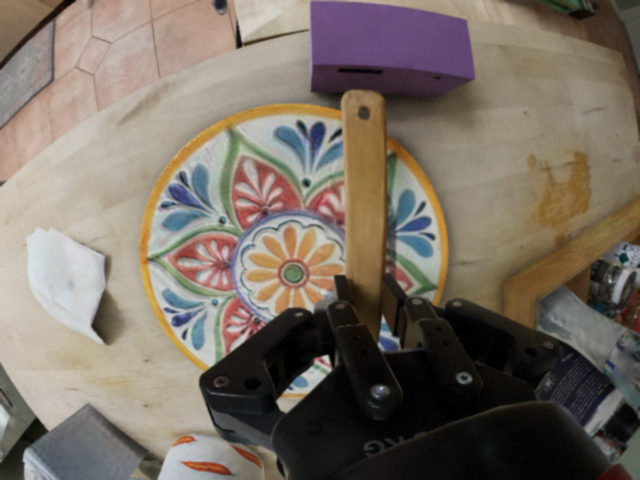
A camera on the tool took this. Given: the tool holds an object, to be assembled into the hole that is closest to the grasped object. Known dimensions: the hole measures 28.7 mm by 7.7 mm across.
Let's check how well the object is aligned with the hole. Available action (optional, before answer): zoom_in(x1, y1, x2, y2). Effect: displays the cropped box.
zoom_in(250, 30, 470, 250)
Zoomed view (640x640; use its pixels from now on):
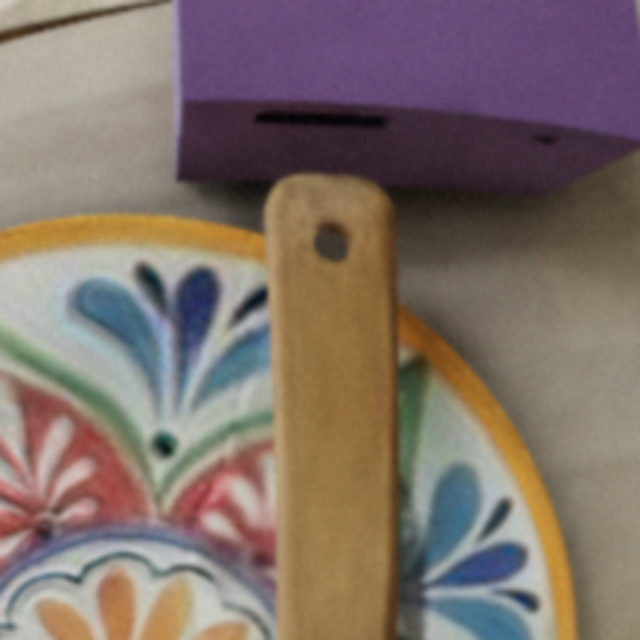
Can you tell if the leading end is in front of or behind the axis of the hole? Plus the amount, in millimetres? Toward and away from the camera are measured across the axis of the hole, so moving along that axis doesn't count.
3 mm in front
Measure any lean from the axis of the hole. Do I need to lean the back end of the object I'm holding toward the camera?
No.
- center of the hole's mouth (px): (322, 119)
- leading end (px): (328, 179)
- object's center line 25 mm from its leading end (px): (331, 291)
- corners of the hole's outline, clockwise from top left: (257, 111), (392, 117), (383, 128), (253, 123)
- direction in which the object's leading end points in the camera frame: [0.00, -0.99, -0.10]
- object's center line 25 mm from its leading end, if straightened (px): (333, 294)
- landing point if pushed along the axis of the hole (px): (324, 115)
